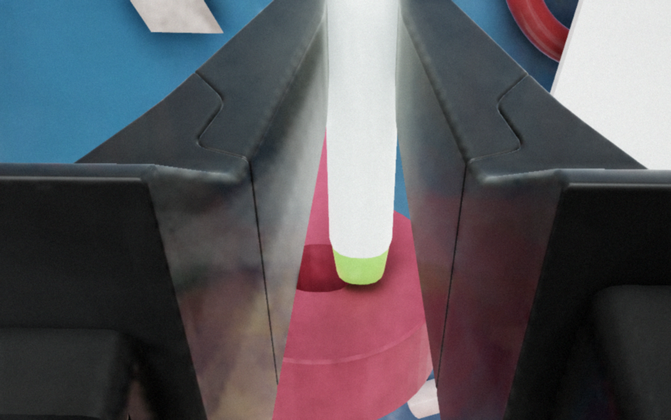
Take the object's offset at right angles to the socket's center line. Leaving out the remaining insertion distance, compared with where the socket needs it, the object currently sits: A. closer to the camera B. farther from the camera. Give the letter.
A

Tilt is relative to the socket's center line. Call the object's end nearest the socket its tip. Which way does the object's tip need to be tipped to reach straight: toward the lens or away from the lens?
Toward the lens, by 9°.

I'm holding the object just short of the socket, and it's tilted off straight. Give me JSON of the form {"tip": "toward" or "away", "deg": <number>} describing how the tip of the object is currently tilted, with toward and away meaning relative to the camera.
{"tip": "away", "deg": 9}

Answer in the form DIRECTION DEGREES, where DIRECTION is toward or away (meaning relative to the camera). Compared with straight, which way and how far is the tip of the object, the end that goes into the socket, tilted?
away 9

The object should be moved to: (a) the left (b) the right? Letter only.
a

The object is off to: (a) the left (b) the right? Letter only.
b

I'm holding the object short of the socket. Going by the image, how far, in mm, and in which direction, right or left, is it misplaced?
8 mm, right
